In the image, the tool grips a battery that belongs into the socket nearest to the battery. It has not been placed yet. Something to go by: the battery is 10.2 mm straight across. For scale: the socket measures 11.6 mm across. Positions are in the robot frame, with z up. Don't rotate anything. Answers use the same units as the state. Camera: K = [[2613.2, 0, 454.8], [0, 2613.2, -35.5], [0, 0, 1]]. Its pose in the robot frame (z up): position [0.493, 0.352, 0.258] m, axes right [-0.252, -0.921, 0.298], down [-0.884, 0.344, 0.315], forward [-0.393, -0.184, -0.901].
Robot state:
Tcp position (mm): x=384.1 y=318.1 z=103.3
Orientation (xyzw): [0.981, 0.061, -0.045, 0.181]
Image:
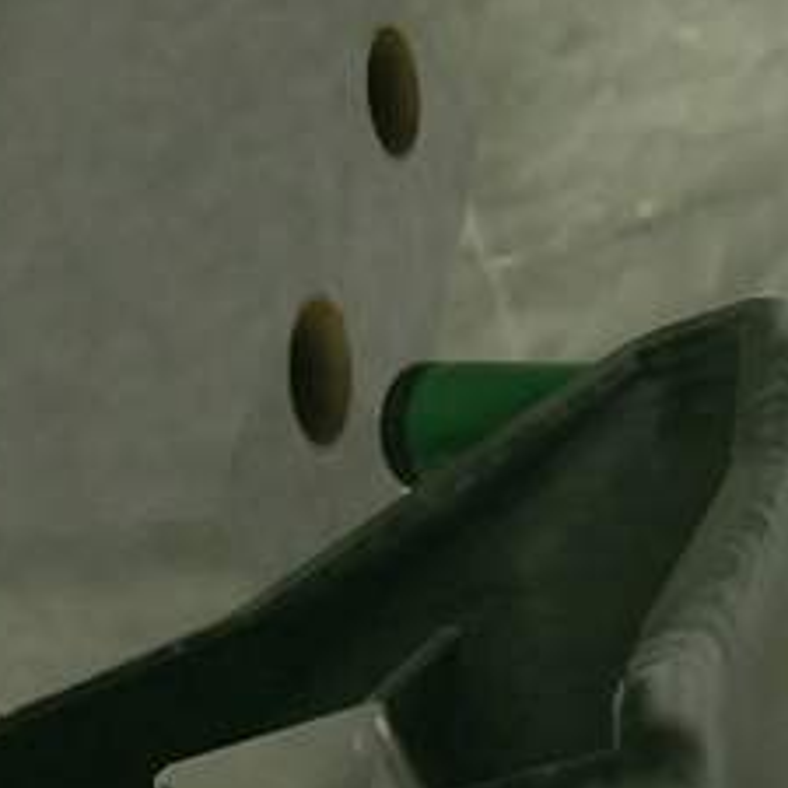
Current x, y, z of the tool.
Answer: x=384.1 y=318.1 z=103.3
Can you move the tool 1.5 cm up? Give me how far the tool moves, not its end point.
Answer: x=0.0 y=0.0 z=15.0
